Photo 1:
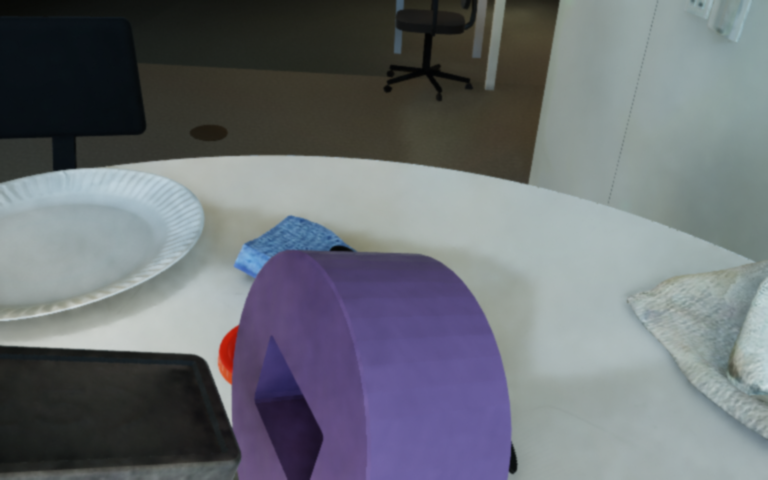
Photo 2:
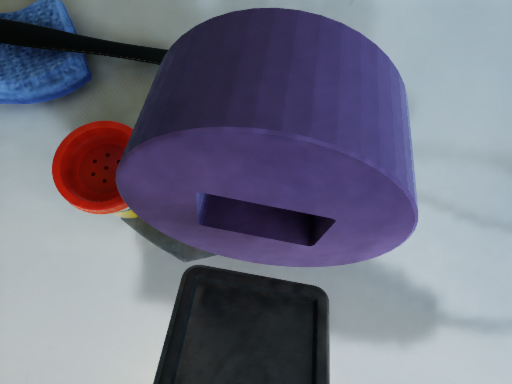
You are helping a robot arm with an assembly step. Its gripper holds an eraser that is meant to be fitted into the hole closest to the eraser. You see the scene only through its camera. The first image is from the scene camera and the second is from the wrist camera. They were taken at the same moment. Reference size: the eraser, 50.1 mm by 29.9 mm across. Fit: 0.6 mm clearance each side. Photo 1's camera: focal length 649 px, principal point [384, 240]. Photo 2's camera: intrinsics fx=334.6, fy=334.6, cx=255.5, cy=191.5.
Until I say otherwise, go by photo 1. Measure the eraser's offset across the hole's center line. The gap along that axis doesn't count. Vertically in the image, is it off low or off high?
Low
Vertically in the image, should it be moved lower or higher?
Higher
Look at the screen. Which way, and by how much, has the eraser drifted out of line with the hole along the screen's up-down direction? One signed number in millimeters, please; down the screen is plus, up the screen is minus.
+4.3 mm
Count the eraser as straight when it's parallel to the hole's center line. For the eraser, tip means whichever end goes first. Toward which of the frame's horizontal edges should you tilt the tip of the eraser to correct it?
Toward the top edge
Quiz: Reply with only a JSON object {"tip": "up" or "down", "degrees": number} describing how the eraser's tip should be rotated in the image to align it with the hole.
{"tip": "up", "degrees": 5}
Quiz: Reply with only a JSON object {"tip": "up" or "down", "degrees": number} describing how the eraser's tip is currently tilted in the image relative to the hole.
{"tip": "down", "degrees": 5}
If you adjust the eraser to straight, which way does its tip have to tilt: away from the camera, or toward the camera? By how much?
Toward the camera, 5 degrees
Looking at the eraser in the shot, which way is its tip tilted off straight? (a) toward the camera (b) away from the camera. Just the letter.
b
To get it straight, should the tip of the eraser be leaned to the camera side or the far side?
Lean it 5° to the camera side.
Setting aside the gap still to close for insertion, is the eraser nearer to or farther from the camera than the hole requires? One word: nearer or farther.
farther
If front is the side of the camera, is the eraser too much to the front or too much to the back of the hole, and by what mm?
Too much to the back, 2.7 mm.
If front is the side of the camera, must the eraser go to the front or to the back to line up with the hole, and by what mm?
To the front, 2.7 mm.
